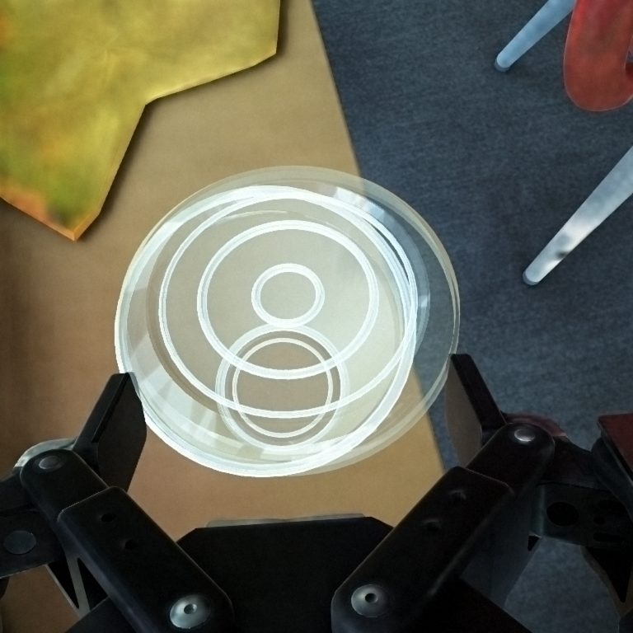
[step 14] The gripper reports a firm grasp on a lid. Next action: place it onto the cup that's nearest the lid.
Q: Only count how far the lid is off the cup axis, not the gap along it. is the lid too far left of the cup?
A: no
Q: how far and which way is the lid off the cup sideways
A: 7.7 mm right
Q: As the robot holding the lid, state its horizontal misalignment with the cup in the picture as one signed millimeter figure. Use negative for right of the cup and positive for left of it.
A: -7.7 mm
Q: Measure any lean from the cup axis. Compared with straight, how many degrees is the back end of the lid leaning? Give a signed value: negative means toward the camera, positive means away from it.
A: +12°
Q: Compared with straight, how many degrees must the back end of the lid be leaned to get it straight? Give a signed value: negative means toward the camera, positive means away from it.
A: -12°
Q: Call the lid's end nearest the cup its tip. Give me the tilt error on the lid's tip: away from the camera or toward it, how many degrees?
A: Toward the camera, 12°
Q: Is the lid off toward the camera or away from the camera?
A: toward the camera
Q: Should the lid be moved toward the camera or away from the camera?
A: away from the camera
